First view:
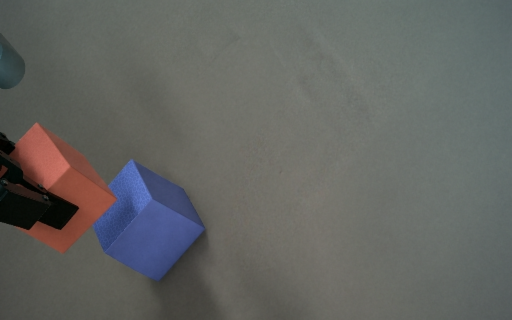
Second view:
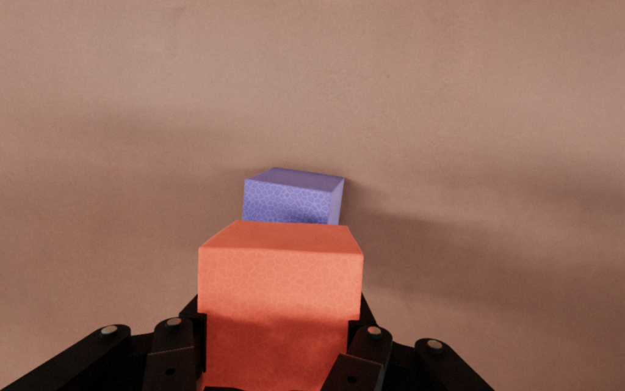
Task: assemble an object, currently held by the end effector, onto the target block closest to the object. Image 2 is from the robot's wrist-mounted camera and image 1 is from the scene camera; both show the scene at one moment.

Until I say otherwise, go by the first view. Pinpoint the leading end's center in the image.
[73, 204]

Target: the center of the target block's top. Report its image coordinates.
[117, 204]

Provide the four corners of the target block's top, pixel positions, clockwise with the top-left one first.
[131, 157], [151, 198], [103, 253], [85, 210]

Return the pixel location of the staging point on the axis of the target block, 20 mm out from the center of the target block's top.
[98, 194]

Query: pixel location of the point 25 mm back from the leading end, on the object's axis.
[53, 191]

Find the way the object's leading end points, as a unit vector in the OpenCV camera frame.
[0.49, 0.43, 0.76]

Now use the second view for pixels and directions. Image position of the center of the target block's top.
[282, 228]

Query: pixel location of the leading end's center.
[289, 277]

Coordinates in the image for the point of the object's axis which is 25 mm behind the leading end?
[284, 294]

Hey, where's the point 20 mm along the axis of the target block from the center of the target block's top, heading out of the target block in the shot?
[272, 238]

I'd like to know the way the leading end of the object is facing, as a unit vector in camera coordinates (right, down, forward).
[0.01, -0.09, 1.00]

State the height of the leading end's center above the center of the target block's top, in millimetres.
43.7

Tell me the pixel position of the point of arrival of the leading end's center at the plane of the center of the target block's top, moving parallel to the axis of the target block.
[307, 248]

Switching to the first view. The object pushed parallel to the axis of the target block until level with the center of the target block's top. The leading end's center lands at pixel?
[115, 227]

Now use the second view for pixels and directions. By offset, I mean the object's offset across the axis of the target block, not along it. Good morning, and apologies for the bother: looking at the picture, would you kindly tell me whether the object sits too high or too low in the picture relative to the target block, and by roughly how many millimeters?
Too low, by 12.5 mm

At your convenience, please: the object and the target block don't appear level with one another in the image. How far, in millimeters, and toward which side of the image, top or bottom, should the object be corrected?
Toward the top, 12.5 mm

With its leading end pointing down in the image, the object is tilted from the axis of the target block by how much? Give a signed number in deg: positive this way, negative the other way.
7

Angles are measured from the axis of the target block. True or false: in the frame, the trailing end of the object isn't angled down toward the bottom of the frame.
True

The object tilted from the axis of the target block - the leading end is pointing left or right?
left

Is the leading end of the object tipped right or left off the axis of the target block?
left

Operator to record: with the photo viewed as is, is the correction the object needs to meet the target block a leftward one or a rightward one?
Leftward

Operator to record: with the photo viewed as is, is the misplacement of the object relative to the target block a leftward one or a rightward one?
Rightward

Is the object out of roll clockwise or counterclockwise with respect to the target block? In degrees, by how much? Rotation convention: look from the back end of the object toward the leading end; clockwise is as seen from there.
5 degrees counterclockwise
